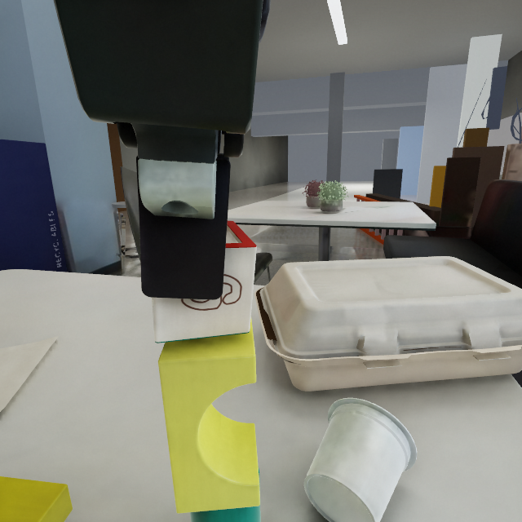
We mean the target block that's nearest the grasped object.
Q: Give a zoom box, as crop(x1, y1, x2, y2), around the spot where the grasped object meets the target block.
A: crop(60, 200, 310, 450)
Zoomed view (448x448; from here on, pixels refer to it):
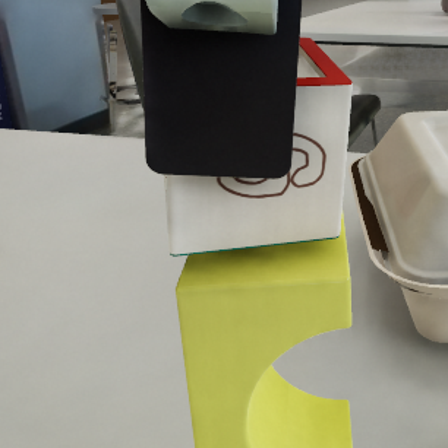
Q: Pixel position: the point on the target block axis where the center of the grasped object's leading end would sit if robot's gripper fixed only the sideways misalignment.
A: (267, 215)
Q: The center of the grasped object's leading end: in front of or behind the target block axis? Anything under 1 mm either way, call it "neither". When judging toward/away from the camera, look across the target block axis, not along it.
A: behind
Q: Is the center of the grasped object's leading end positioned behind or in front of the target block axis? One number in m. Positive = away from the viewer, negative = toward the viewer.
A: 0.0057
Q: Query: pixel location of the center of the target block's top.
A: (268, 240)
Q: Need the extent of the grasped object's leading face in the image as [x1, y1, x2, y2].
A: [163, 166, 341, 257]
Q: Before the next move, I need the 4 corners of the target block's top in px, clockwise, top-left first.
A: (203, 210), (342, 203), (351, 276), (172, 287)
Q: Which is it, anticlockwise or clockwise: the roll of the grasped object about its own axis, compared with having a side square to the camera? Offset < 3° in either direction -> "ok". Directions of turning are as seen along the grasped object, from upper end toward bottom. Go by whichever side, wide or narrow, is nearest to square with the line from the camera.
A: anticlockwise
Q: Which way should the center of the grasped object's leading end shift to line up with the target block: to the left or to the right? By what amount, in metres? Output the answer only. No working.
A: 0.0038 m right
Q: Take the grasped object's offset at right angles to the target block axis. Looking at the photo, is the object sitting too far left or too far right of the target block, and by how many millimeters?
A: Too far left, 3.8 mm
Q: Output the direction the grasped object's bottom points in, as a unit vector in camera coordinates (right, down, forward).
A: [-0.08, 0.93, 0.35]
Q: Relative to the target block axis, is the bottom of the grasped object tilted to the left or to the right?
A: left
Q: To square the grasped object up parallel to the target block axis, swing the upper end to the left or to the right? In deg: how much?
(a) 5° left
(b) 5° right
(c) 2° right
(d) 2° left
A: a
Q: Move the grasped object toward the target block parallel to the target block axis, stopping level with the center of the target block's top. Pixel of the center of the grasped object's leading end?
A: (248, 228)
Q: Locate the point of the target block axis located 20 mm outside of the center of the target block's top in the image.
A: (262, 140)
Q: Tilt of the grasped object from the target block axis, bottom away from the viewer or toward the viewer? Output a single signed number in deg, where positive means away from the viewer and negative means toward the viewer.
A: 6
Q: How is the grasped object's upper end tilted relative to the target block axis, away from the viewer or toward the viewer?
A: toward
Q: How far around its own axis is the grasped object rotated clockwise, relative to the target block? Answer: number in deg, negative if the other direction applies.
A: -14
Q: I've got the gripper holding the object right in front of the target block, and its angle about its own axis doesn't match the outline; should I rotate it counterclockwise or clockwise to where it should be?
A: Rotate it 14° clockwise.
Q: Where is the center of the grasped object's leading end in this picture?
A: (246, 204)
